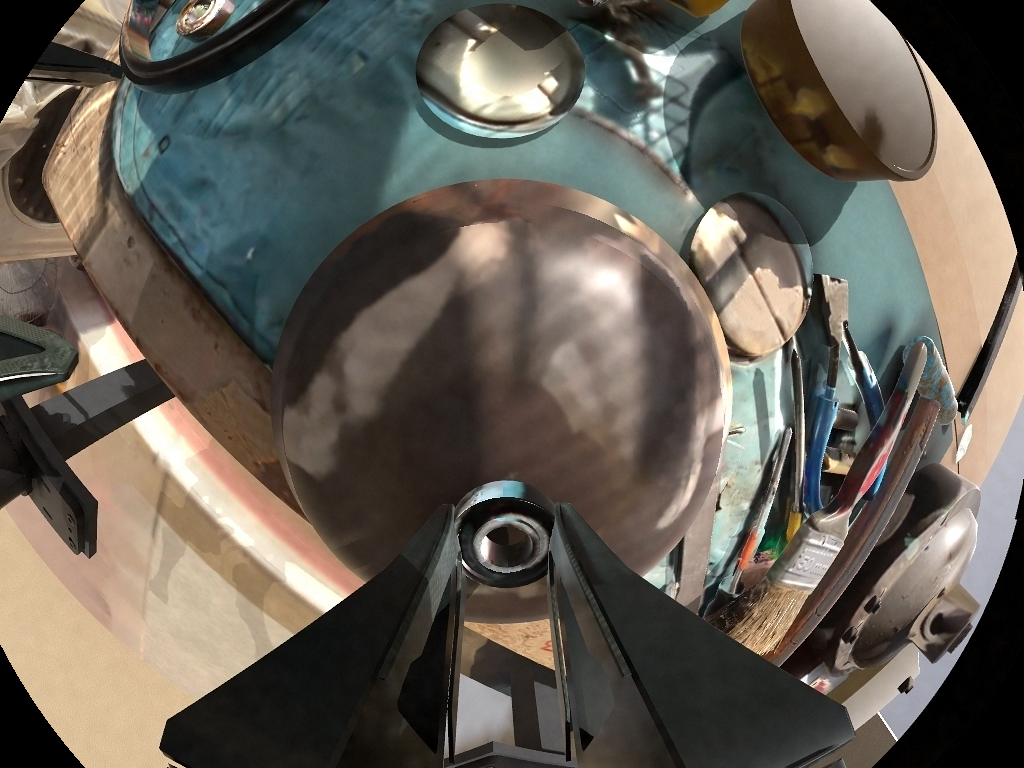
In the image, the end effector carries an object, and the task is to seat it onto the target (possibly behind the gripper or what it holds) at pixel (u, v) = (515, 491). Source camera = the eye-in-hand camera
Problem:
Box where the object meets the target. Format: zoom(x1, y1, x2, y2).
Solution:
zoom(300, 220, 780, 700)
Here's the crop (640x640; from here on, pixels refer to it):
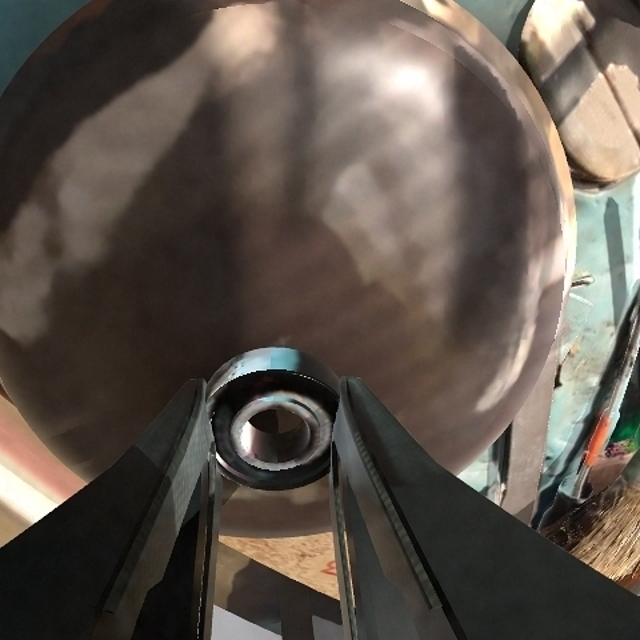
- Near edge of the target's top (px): (272, 195)
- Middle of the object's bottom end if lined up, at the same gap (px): (292, 412)
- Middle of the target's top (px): (286, 362)
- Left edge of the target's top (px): (120, 373)

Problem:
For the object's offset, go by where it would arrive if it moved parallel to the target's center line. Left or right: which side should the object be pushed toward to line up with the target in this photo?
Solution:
right

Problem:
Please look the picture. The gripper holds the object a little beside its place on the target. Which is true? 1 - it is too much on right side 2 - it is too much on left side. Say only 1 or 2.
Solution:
2
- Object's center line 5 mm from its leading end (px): (275, 423)
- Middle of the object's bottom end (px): (274, 409)
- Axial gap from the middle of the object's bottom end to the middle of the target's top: 18.3 mm
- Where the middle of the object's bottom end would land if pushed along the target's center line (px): (271, 359)

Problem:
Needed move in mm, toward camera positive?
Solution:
-1.2 mm

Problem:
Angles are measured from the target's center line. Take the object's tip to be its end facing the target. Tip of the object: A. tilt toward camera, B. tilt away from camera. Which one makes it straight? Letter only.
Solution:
A

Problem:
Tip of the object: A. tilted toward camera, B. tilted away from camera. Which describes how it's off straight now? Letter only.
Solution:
B
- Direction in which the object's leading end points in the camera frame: [-0.03, -0.23, 0.97]
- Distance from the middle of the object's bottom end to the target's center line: 3.6 mm
